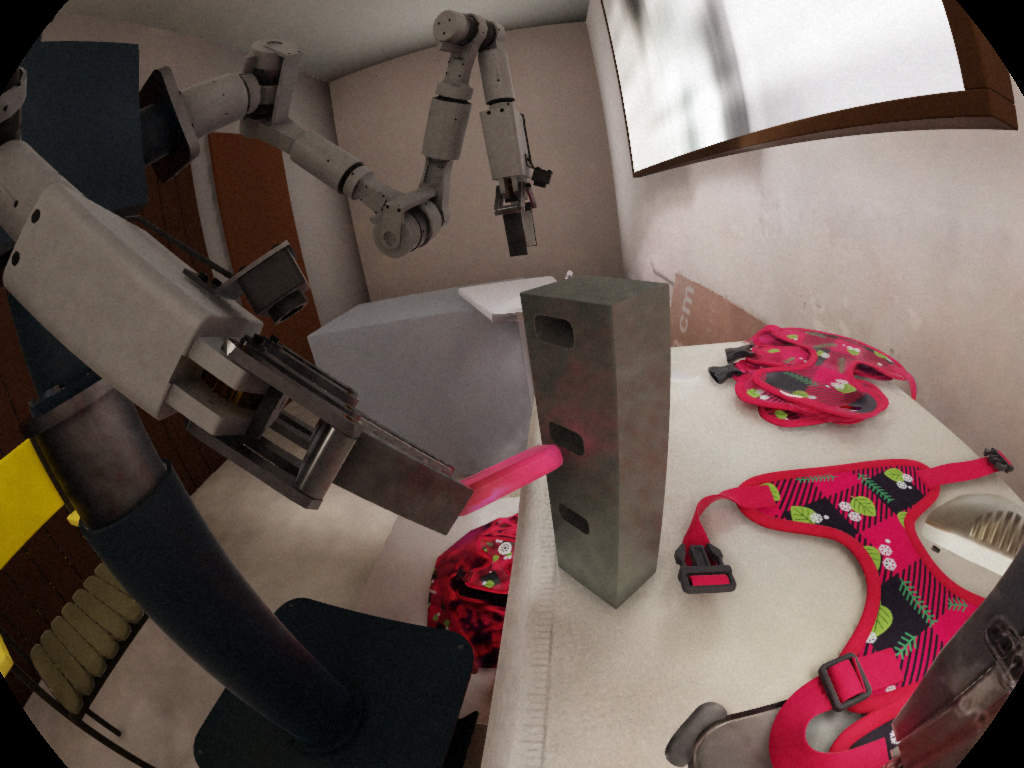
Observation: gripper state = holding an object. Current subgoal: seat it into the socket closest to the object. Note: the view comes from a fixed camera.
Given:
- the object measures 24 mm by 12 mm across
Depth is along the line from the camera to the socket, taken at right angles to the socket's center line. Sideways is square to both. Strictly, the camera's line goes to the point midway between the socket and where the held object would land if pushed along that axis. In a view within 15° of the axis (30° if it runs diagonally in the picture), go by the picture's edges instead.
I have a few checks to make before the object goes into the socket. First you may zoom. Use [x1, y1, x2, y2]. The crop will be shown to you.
[440, 380, 600, 540]
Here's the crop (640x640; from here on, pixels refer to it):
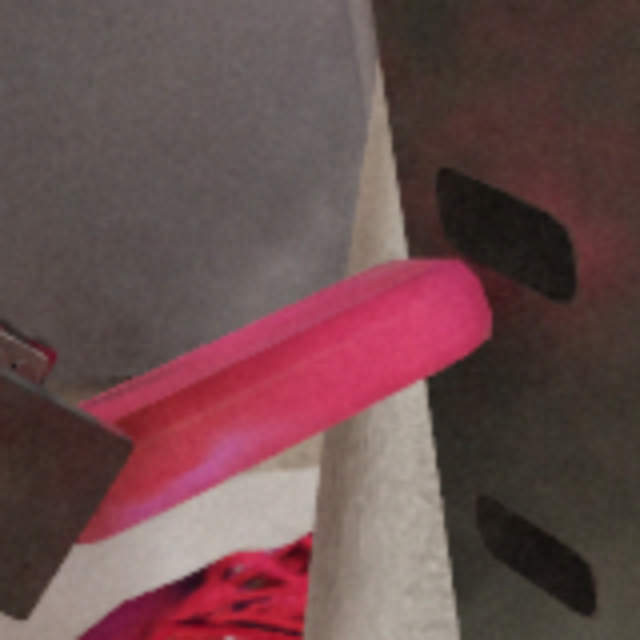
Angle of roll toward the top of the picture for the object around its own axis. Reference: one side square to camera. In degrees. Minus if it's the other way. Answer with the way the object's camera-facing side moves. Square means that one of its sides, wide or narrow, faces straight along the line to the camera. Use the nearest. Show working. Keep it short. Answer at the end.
Across its leading end, its midline runs from (440, 254) to (467, 326)
Square to the camera, that would run from (435, 255) to (472, 326)
So it's rolled about 14° toward the bottom of the picture
So: -14
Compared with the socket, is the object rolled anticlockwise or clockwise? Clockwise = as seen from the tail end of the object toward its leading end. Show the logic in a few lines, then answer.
Across its leading end, its midline runs from (440, 254) to (467, 326)
Matched to the socket, that would run from (450, 258) to (457, 322)
So it's rolled about 25° anticlockwise
So: Anticlockwise
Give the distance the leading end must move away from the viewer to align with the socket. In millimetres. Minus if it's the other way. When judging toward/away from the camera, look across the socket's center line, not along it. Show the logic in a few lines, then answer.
Leading end at (453, 290), socket at (503, 234)
Gap along the axis ≈ 4.9 mm
Pushed straight in, it lands at (481, 274)
Its miss has a component of 39.6 px away from the viewer
Scale that way ≈ 4.17 px/mm
Offset = 39.6 / 4.17 = 9.5 mm
So: -9.5
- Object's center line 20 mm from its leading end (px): (325, 356)
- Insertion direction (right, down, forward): [0.79, -0.36, 0.50]
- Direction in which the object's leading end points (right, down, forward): [0.84, -0.33, 0.43]
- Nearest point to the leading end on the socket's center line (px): (475, 251)
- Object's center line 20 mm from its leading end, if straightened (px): (334, 363)
